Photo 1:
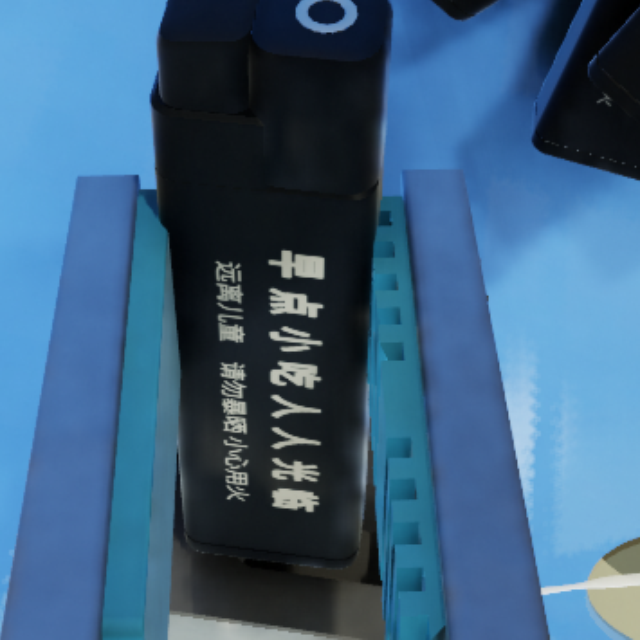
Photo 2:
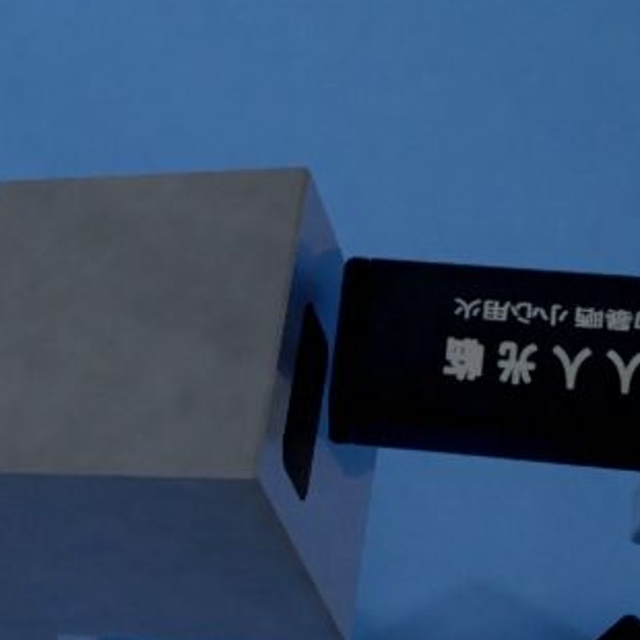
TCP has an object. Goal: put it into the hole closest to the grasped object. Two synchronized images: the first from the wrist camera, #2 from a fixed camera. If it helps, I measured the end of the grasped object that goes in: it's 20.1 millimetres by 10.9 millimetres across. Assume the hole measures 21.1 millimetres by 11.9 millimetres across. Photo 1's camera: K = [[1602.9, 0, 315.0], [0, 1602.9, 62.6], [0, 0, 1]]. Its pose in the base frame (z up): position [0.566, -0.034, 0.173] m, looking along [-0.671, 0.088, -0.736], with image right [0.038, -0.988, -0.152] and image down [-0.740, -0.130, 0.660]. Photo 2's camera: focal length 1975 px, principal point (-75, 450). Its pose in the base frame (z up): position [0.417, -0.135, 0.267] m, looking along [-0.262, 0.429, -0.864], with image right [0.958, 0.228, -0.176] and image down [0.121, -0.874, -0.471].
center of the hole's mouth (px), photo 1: (328, 527)
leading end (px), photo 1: (275, 523)
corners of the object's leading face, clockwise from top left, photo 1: (199, 472), (366, 493), (356, 576), (181, 553)
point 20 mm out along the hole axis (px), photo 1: (330, 463)
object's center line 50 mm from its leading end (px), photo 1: (272, 234)
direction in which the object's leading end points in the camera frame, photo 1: [-0.01, 0.74, 0.67]
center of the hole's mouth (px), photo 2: (306, 401)
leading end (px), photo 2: (335, 348)
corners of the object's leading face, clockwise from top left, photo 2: (345, 246), (345, 297), (325, 450), (325, 404)
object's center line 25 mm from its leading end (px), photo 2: (568, 367)
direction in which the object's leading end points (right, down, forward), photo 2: [-0.96, -0.10, 0.25]
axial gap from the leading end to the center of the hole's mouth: 3 mm
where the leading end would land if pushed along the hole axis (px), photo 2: (311, 349)
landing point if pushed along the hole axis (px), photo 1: (276, 531)
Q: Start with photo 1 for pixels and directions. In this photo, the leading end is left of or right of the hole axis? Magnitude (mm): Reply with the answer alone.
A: left, 6 mm
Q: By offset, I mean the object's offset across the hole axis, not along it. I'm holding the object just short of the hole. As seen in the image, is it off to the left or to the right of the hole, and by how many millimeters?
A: To the left, 6 mm
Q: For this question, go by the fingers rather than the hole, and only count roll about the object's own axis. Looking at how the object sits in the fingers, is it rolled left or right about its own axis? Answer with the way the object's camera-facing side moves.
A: left
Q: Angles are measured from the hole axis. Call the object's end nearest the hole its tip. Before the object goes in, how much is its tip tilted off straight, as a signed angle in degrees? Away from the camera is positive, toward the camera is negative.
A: -12°
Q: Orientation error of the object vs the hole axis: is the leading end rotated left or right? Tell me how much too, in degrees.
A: 0°
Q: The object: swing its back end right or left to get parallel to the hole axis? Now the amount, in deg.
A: 0°
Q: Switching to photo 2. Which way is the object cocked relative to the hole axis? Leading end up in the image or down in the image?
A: up
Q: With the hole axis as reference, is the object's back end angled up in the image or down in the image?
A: down
